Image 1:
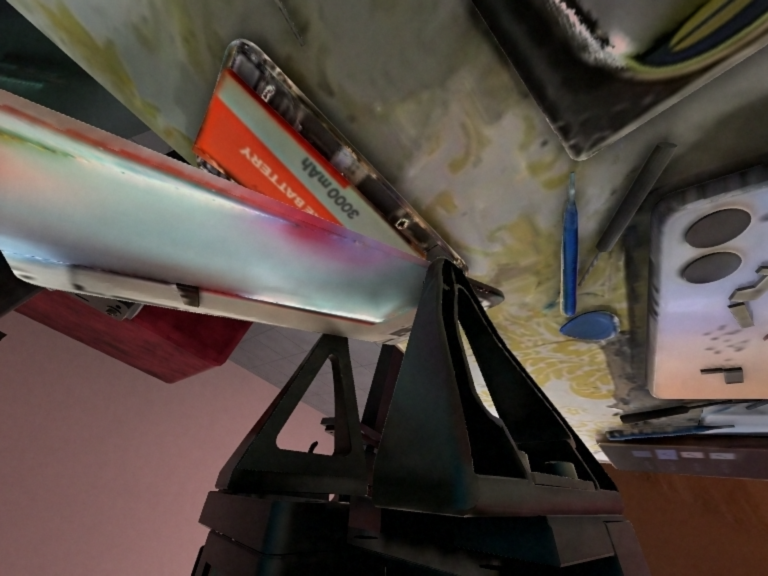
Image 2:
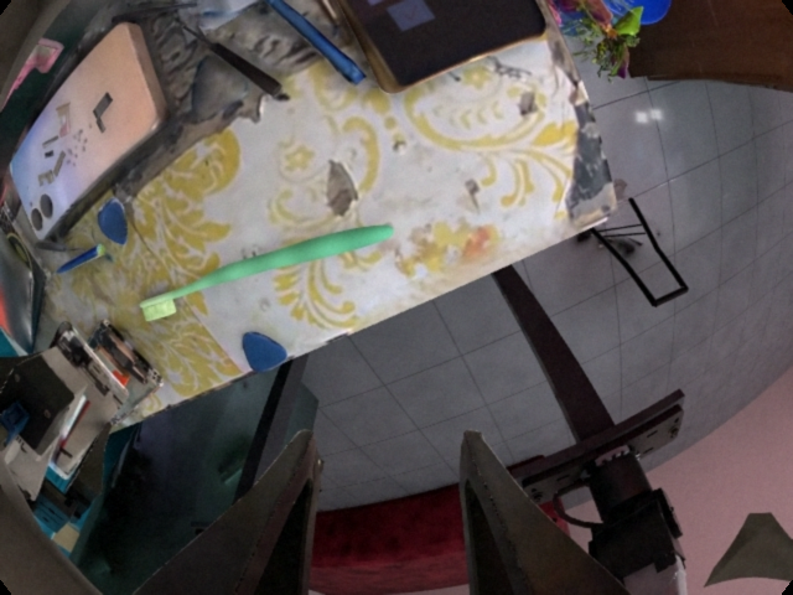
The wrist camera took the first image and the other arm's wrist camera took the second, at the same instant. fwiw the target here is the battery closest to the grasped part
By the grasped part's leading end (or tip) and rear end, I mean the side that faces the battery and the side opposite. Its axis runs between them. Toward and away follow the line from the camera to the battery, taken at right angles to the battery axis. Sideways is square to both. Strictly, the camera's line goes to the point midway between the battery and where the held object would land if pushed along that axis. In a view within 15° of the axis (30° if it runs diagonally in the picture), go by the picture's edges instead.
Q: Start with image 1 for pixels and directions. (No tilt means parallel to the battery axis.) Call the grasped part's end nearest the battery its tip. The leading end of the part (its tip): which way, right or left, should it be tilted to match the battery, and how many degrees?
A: Right, 23.8°

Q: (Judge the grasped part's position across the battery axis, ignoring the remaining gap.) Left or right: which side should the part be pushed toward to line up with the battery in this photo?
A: left

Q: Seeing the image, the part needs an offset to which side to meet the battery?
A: The left

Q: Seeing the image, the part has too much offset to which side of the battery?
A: The right
